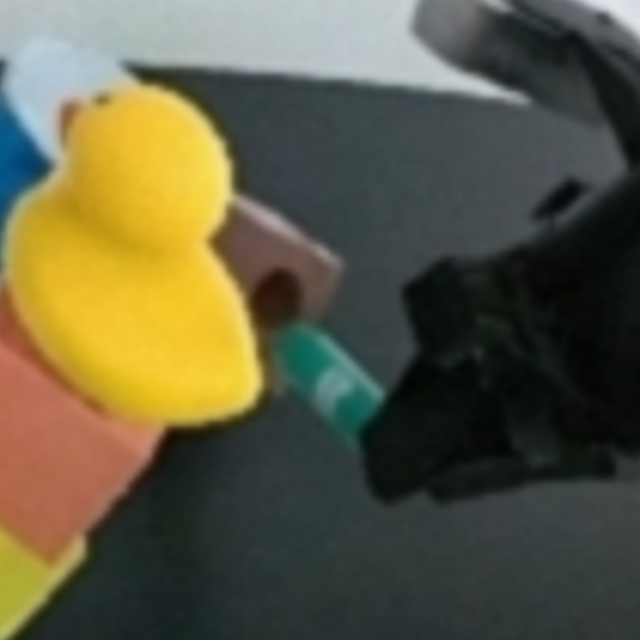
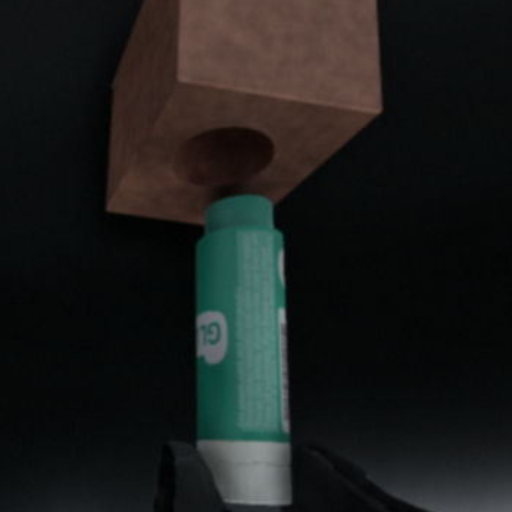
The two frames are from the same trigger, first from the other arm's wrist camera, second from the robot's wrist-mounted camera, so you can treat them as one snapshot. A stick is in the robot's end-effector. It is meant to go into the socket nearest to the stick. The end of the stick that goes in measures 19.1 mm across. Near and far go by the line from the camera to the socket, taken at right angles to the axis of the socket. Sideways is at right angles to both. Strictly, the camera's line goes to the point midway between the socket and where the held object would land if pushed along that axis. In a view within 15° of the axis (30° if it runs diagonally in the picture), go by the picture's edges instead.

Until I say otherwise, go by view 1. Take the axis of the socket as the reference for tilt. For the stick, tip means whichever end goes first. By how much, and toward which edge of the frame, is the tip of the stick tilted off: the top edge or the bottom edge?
2° toward the top edge
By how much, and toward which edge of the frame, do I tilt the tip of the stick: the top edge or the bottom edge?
2° toward the bottom edge
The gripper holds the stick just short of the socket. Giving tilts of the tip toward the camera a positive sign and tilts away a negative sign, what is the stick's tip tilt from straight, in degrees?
+3°
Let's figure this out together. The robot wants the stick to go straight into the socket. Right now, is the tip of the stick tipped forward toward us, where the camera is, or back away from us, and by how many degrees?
Forward toward us, 3 degrees.
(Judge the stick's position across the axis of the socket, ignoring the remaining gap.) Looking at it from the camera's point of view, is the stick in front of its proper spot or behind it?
behind
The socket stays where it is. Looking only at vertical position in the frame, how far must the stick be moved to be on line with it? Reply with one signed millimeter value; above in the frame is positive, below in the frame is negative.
+8.1 mm
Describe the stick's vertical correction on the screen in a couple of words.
Move it up
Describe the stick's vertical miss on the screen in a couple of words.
Too far down
